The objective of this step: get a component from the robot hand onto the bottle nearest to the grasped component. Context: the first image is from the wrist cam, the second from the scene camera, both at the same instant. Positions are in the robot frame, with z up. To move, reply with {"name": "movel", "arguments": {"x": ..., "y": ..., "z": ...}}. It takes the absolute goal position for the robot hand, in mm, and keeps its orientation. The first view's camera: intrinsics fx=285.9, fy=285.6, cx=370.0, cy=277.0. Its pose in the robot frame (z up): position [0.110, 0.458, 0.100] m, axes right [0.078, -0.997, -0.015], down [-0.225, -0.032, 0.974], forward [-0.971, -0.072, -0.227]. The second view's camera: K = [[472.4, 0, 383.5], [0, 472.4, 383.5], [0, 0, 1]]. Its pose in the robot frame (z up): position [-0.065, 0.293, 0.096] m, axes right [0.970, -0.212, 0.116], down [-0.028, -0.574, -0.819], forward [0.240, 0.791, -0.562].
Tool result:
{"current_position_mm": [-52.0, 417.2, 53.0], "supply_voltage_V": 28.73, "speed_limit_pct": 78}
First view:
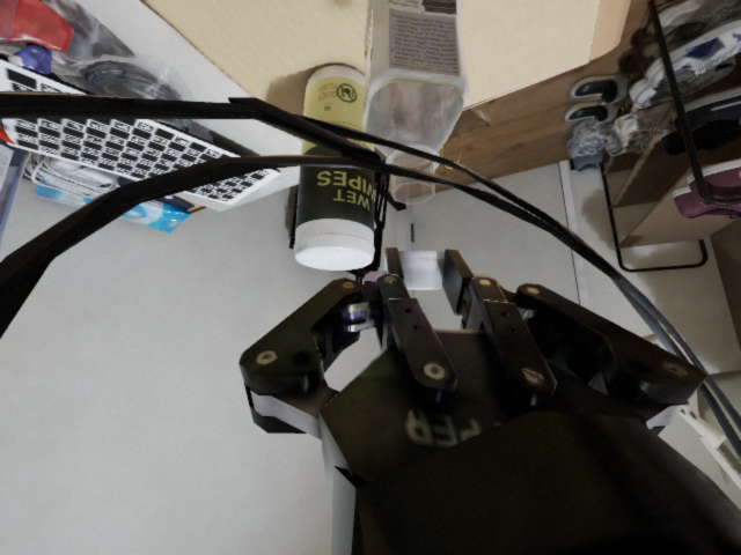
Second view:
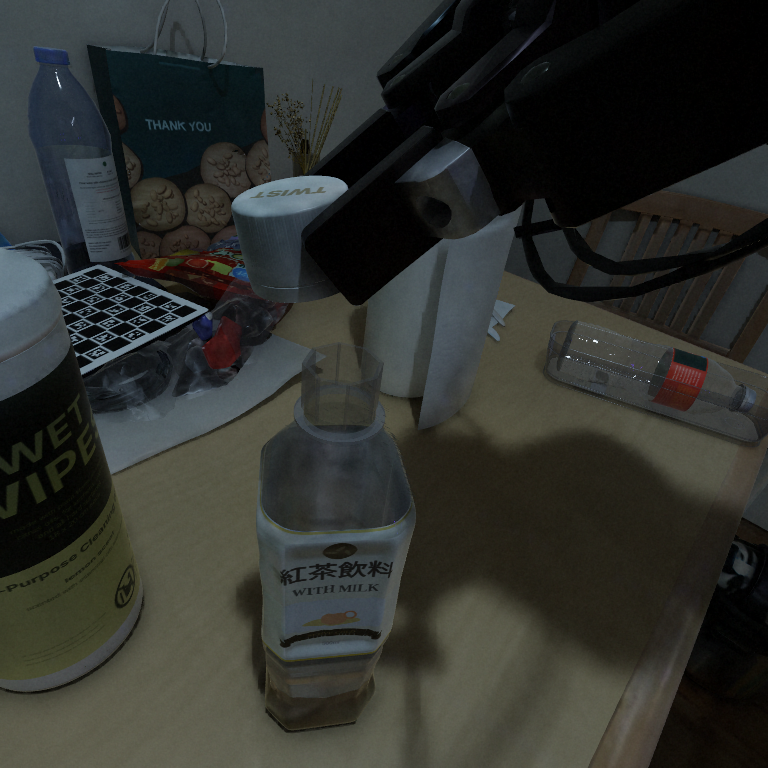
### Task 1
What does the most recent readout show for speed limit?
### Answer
78%
